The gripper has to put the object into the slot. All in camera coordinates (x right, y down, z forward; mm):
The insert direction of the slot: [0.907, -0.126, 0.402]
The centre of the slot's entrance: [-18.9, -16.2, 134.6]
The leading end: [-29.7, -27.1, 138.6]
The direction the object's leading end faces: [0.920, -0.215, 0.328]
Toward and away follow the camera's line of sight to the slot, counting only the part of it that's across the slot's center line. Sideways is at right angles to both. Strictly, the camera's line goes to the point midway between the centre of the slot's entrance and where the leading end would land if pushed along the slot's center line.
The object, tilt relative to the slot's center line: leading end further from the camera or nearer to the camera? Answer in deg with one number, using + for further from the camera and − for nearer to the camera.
-3.5
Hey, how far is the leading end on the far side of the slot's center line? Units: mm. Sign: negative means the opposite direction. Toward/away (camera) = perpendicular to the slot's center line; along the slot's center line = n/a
9
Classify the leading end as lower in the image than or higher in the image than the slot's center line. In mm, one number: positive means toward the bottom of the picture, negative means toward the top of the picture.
-11
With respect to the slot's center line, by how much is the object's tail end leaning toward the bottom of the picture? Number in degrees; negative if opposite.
5.7
